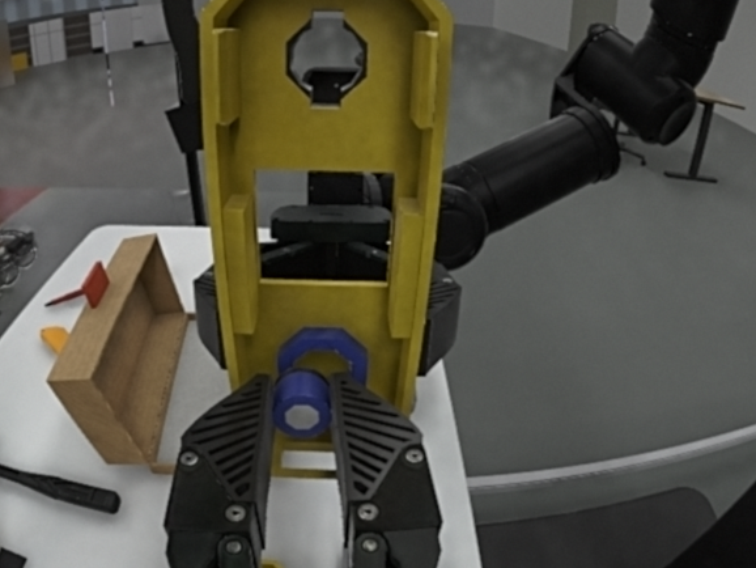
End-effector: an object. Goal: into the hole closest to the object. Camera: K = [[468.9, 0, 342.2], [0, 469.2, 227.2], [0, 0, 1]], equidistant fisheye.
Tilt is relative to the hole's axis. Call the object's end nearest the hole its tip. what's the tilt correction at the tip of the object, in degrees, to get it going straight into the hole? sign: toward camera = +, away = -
+4°
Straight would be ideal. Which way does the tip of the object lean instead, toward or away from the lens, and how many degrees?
Away from the lens, 4°
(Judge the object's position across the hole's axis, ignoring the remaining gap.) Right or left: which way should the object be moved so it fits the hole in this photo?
right
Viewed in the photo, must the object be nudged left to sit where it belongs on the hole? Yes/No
No
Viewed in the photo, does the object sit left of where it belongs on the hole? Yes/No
Yes
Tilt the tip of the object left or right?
Right
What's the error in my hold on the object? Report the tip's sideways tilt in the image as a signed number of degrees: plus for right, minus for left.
-4°
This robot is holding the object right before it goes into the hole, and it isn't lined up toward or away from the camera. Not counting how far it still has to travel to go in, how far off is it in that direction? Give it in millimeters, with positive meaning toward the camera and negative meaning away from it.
-4 mm
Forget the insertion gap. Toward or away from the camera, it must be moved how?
Toward the camera
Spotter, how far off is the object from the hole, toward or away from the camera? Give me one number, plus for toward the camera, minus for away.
-4 mm
